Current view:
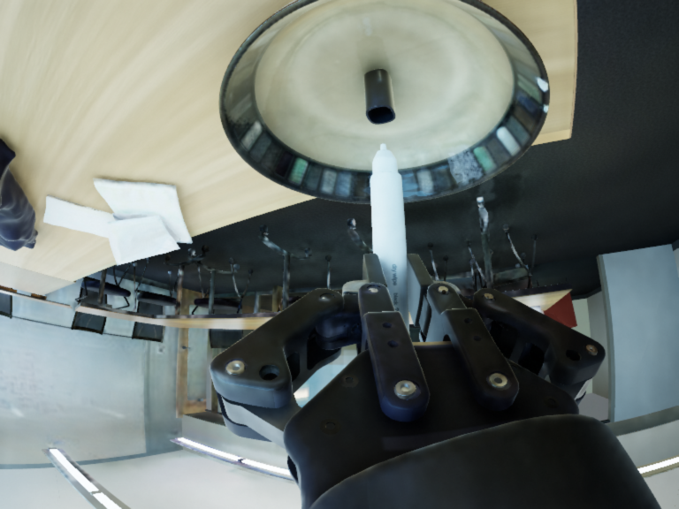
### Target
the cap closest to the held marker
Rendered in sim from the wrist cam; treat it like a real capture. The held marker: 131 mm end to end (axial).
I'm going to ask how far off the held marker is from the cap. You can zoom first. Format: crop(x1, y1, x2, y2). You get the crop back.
crop(340, 90, 470, 220)
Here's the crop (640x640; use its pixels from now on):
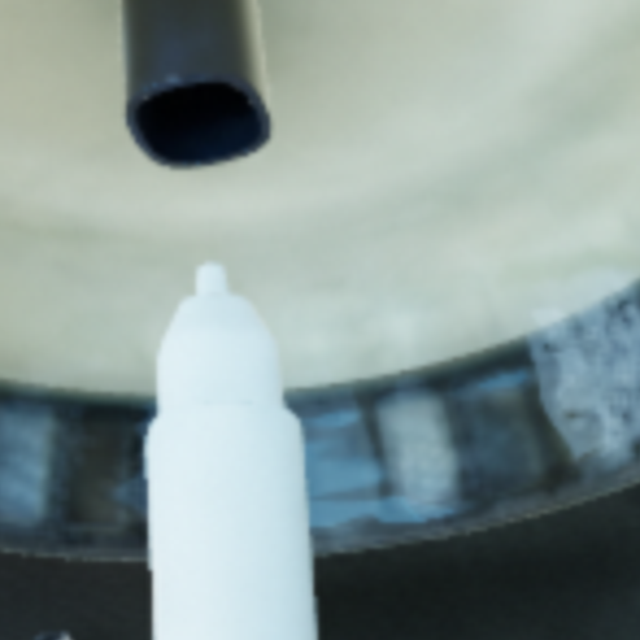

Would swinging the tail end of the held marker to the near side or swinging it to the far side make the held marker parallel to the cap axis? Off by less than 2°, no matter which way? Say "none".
none

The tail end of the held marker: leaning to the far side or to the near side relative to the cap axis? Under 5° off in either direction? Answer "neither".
neither

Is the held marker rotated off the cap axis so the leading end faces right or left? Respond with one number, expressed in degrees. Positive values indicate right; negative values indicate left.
0
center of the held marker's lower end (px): [210, 267]
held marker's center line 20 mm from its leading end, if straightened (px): [221, 401]
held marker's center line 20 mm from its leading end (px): [220, 403]
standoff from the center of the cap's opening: 18.2 mm
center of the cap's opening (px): [198, 122]
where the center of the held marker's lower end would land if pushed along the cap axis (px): [201, 157]
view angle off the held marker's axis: 55°
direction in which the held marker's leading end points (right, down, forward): [0.00, -0.96, 0.28]
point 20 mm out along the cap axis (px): [209, 245]
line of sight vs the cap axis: 49°

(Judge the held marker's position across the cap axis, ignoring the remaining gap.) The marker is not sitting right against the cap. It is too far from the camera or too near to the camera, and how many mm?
Too far from the camera, by 7.0 mm.
